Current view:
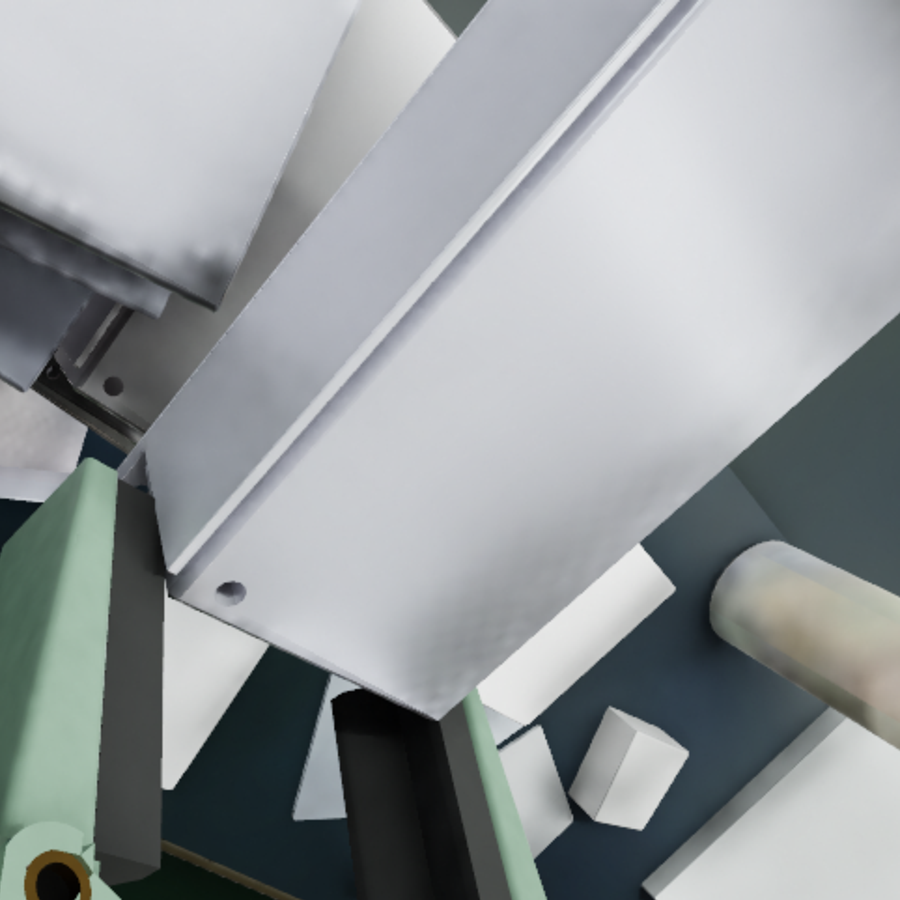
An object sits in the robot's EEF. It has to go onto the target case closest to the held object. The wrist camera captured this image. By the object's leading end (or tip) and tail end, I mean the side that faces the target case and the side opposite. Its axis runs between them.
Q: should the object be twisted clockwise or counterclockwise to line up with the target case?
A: clockwise
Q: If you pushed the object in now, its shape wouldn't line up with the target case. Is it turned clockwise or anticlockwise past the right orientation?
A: It's turned anticlockwise past it.
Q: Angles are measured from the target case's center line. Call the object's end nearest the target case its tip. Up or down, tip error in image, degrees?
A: Up 14°
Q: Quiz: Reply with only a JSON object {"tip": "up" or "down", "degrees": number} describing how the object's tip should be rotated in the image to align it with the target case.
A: {"tip": "down", "degrees": 14}
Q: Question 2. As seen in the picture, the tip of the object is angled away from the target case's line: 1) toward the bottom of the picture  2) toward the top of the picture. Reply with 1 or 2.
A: 2
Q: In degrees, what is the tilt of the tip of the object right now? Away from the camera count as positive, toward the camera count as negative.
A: +4°
